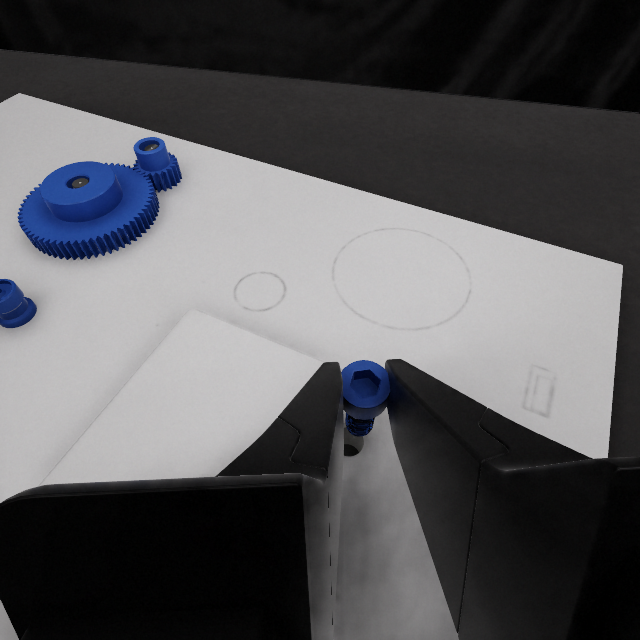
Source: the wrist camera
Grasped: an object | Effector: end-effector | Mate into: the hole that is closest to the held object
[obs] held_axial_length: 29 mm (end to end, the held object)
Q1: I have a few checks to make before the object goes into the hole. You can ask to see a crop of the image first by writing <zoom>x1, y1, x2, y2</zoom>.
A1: <zoom>280, 360, 400, 480</zoom>
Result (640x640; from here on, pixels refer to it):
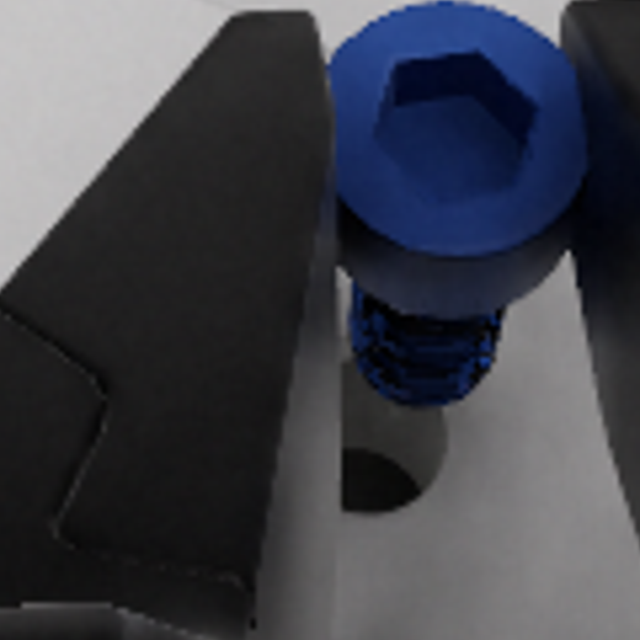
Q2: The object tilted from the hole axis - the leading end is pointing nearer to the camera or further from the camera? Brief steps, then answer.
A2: Leading end at [421, 335]
20 mm back along its center line: [442, 195]
If it were straight, that would be at [448, 167]
The difference has a component of 27.2 px nearer to the camera
At about 18.25 px/mm, that's 27.2 / 18.25 = 1.5 mm
Its top leans asin(1.5 / 20) = 4° that way, so its leading end points further from the camera
=> Further
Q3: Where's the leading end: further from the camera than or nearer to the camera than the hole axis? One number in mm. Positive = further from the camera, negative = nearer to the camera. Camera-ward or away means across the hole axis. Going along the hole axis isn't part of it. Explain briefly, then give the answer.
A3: Leading end at [421, 335], hole at [366, 434]
Gap along the axis ≈ 5.5 mm
Pushed straight in, it lands at [415, 374]
Its miss has a component of 67.1 px further from the camera
Scale that way ≈ 16.55 px/mm
Offset = 67.1 / 16.55 = 4.1 mm
=> 4.1
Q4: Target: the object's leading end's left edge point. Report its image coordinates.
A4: [347, 323]
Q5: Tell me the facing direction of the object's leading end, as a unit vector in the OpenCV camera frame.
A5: [0.03, 0.55, 0.84]
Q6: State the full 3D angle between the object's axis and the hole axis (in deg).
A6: 4°
